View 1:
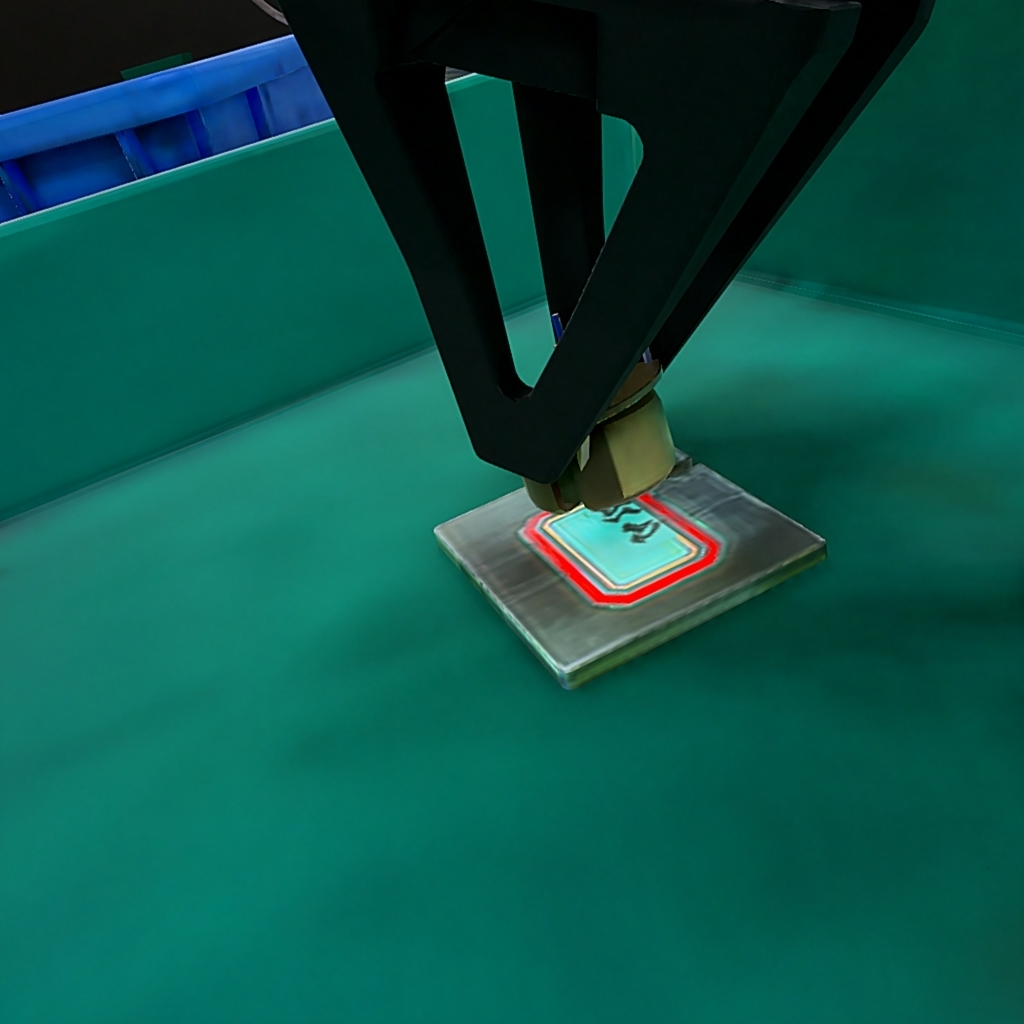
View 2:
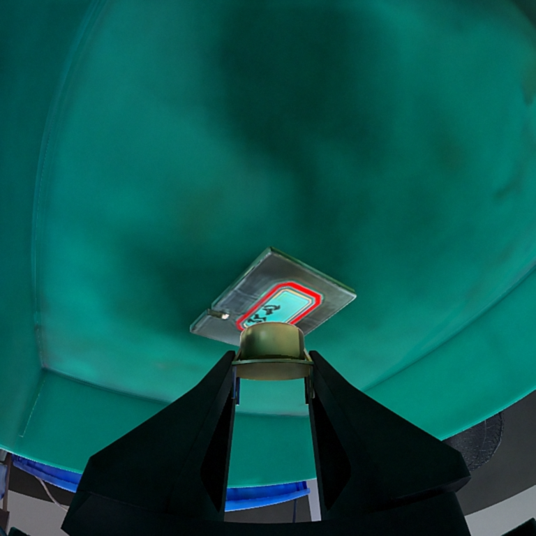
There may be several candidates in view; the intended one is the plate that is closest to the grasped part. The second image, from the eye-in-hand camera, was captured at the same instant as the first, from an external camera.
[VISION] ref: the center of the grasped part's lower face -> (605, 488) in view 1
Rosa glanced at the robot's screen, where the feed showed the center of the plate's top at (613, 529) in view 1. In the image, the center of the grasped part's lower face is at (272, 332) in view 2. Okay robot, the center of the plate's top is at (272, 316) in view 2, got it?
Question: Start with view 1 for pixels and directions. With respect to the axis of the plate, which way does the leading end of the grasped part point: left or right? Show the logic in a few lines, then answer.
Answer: Leading end at (605, 488)
20 mm back along its center line: (572, 381)
If it were straight, that would be at (581, 385)
The difference has a component of 8.0 px left
At about 5.98 px/mm, that's 8.0 / 5.98 = 1.3 mm
Its back end leans asin(1.3 / 20) = 4° that way, so its leading end points right
So: Right
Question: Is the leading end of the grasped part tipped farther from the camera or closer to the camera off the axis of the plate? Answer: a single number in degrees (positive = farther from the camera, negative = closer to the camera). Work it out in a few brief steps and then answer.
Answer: If it were straight, the grasped part would be seen about 61° from end-on
It's seen about 71° from end-on
Its back end leans 71 - 61 = 10° farther from the camera, so its leading end points closer to the camera
So: -10
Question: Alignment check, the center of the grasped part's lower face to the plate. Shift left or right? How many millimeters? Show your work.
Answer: Leading end at (605, 488), plate at (613, 529)
Gap along the axis ≈ 8.1 mm
Pushed straight on, it lands at (614, 526)
Its miss has a component of 2.4 px right
Scale that way ≈ 5.58 px/mm
Offset = 2.4 / 5.58 = 0.4 mm
So: 0.4 mm left
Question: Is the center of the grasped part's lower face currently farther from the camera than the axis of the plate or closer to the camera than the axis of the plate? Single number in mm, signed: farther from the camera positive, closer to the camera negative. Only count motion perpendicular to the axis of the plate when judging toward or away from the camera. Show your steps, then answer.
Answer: View 1: leading end at (605, 488), plate at (613, 529)
View 2: leading end at (272, 332), plate at (272, 316)
Let g be the gap along the axis, d the offset away from view 1's camera, and s the offset to the right in view 1
s ≈ 0.4 mm
In view 1 it looks 7.4 mm out along the axis: 0.85 g + 0.52 d = 7.4
In view 2 it looks -1.0 mm across the axis (right is positive): -0.91 d - 0.41 s = -1.0
Solving: g = 8.1 mm, d = 0.9 mm
So: 0.9
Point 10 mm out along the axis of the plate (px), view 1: (602, 482)
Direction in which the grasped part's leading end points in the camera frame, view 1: [0.31, 0.90, 0.31]
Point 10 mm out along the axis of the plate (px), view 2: (275, 335)
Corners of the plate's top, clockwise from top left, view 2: (265, 248), (359, 295), (275, 356), (188, 333)
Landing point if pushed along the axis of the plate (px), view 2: (269, 316)
